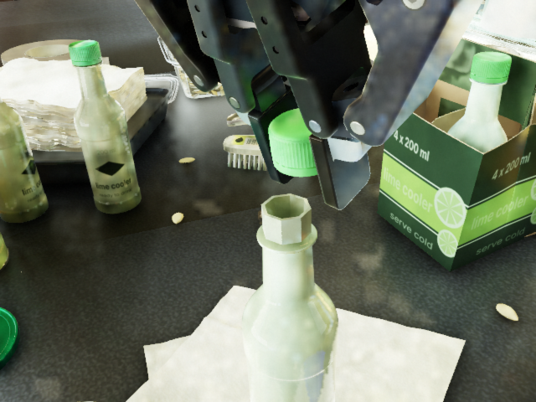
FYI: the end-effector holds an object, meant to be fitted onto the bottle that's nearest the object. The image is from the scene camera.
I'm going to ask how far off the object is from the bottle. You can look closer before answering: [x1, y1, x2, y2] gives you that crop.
[240, 100, 430, 290]
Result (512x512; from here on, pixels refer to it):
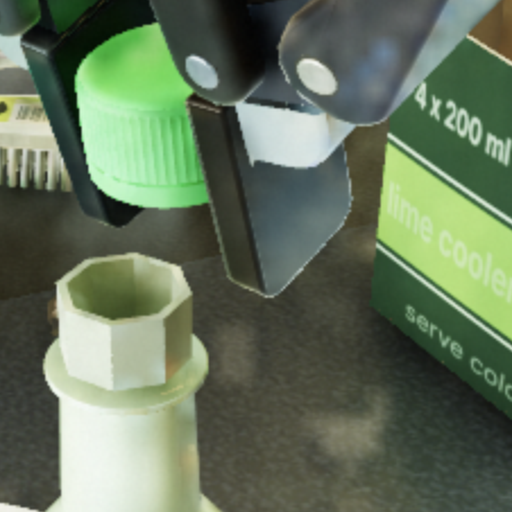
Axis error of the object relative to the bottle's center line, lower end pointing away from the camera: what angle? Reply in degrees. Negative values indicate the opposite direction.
5
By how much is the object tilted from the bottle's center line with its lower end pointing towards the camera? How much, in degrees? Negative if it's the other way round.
-5
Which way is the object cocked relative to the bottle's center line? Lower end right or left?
right
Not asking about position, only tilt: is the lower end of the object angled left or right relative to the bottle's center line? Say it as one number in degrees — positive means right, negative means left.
6
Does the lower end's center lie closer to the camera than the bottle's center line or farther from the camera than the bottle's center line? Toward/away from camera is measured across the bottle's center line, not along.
closer
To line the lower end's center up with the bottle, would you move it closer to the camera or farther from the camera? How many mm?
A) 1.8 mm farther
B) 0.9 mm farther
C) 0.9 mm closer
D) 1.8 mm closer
A
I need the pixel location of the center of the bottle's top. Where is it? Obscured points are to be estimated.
(122, 287)
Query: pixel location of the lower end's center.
(178, 157)
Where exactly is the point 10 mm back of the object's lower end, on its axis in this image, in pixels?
(171, 97)
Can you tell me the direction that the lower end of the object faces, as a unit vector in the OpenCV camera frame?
[0.14, 0.79, 0.59]
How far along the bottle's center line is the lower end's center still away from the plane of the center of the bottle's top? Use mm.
23.5 mm
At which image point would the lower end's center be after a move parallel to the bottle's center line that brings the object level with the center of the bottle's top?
(177, 293)
